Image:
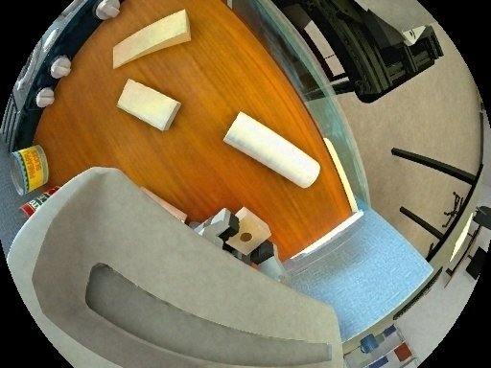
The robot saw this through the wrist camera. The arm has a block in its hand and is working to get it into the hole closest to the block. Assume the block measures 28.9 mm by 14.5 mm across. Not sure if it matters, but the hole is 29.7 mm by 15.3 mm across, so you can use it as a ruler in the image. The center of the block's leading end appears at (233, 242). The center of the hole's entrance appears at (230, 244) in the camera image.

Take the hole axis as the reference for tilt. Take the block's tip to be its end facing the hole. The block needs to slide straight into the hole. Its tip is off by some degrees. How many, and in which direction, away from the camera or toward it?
17.2 degrees, toward the camera.
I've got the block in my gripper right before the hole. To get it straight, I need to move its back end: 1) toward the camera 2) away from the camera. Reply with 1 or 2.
1
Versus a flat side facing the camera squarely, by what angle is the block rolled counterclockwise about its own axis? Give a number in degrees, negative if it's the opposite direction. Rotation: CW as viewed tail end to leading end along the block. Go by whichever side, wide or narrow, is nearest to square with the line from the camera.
29.9
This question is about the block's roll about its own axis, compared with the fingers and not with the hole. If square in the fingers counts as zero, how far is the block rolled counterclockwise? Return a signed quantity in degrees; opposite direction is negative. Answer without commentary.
1.3
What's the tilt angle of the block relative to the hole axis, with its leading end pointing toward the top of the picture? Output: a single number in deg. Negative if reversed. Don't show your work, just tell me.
-13.2
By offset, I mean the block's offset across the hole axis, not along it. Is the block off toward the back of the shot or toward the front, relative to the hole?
Toward the front
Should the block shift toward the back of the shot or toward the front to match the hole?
Toward the back
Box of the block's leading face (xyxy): [219, 228, 246, 256]
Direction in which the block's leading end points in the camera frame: [-0.68, 0.70, 0.20]
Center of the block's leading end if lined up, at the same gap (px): (235, 242)
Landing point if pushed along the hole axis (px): (228, 245)
